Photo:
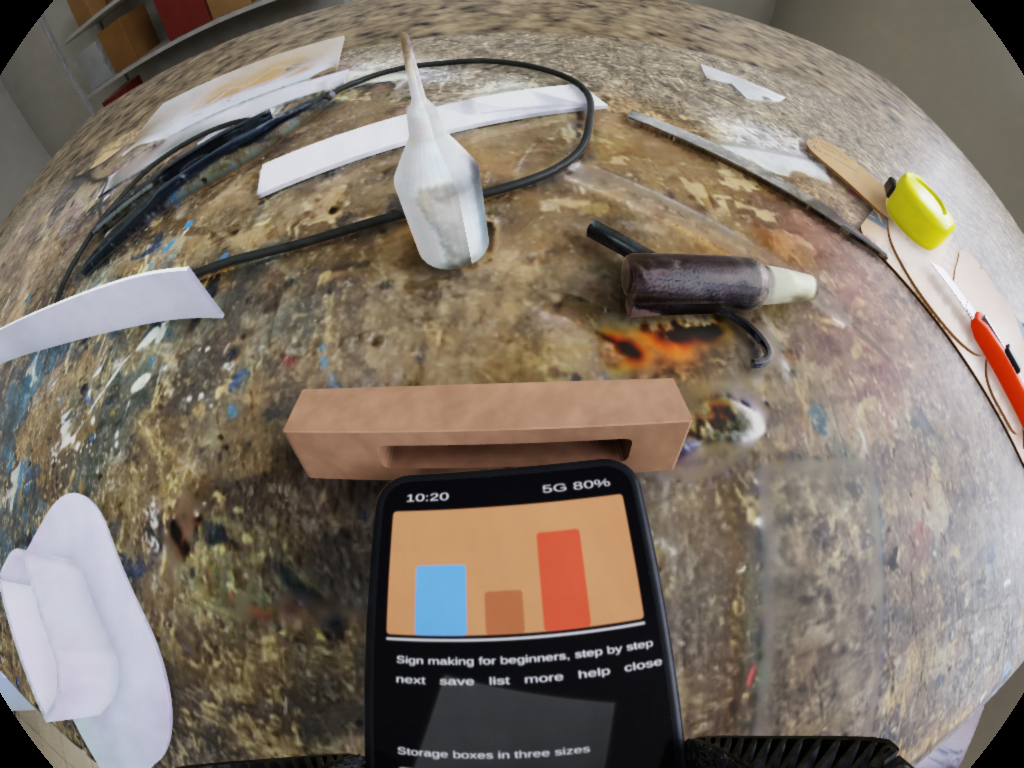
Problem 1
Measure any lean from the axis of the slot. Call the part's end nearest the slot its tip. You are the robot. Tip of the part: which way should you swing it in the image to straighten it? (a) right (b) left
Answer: a

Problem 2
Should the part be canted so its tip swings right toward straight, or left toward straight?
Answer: Right

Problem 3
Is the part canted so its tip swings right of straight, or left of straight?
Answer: Left

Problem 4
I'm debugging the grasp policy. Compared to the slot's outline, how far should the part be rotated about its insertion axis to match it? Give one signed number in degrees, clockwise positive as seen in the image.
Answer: 4°

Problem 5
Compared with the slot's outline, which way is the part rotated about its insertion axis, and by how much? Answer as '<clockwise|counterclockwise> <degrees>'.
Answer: counterclockwise 4

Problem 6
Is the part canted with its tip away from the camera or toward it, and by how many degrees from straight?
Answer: Tip toward the camera, 10°

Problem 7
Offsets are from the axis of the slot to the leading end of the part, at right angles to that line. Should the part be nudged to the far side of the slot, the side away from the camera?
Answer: No

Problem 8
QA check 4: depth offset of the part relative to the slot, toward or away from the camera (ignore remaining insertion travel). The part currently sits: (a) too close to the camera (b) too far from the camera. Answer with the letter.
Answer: b
